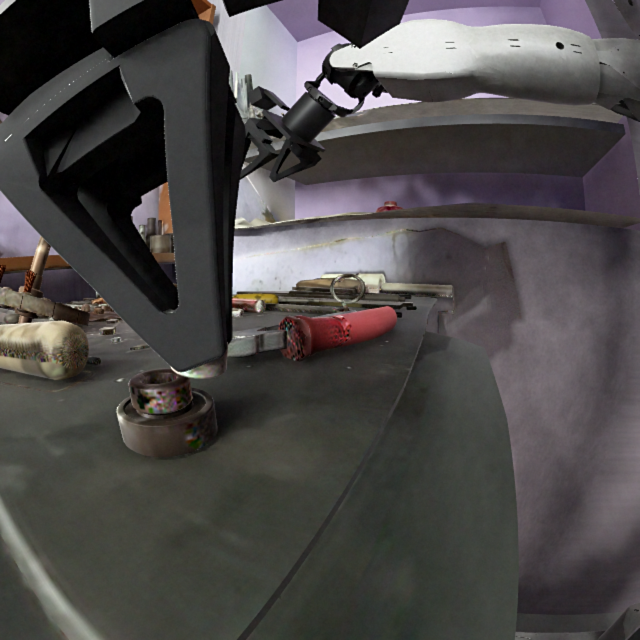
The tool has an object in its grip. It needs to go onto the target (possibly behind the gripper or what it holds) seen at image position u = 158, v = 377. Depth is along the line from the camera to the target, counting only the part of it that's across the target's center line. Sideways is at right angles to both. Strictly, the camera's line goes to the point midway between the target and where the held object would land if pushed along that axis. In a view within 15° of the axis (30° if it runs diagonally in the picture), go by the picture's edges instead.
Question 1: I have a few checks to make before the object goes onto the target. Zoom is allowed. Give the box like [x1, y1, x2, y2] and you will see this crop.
[70, 220, 340, 490]
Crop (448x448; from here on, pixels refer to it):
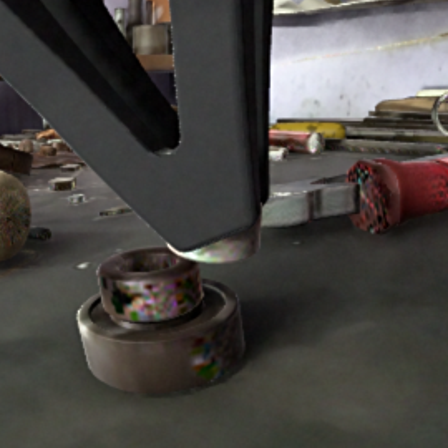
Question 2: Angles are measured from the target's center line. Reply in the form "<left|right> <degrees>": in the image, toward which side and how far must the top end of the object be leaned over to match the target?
left 7
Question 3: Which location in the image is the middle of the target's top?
(147, 260)
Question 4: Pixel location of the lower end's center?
(213, 248)
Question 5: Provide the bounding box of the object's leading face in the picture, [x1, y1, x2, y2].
[167, 233, 259, 265]
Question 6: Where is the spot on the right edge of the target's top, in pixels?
(199, 255)
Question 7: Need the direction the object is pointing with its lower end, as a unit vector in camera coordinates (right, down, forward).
[-0.14, 0.98, 0.15]
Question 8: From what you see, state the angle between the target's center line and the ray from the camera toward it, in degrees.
73°
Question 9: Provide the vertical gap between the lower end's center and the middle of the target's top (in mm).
2.5 mm
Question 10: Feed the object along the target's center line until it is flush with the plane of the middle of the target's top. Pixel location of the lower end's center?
(214, 262)
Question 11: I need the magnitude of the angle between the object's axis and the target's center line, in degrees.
8°
